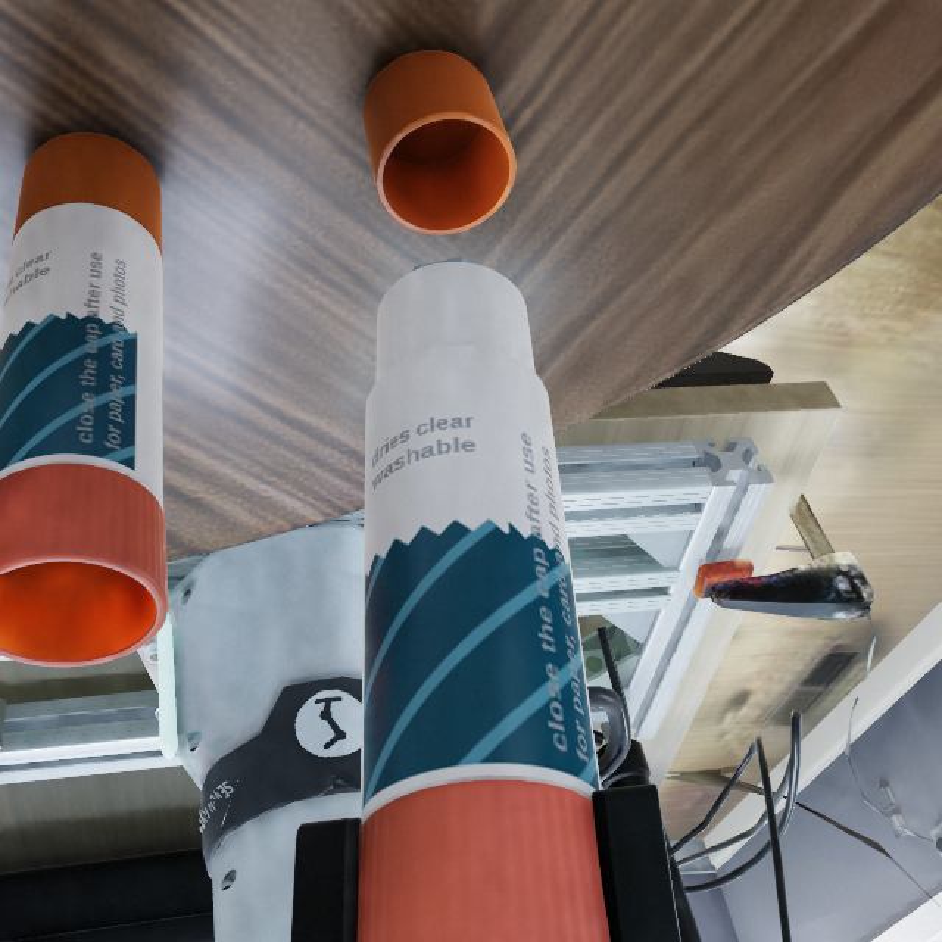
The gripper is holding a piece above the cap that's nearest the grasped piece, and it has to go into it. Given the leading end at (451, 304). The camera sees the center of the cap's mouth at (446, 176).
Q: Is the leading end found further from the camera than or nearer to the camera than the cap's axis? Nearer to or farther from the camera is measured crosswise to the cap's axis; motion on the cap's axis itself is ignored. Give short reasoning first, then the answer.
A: Leading end at (451, 304), cap at (446, 176)
Gap along the axis ≈ 40.8 mm
Pushed straight in, it lands at (412, 158)
Its miss has a component of 27.4 px nearer to the camera
Scale that way ≈ 4.68 px/mm
Offset = 27.4 / 4.68 = 5.9 mm
=> Nearer
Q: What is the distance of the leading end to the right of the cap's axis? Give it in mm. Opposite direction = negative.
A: -5.1
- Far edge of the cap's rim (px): (460, 227)
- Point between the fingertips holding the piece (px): (489, 835)
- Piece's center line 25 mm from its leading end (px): (458, 421)
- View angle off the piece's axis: 41 degrees
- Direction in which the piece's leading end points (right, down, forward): [-0.05, -0.76, 0.64]
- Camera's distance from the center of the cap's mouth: 21.1 cm
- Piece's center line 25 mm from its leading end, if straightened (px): (481, 418)
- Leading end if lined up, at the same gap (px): (489, 322)
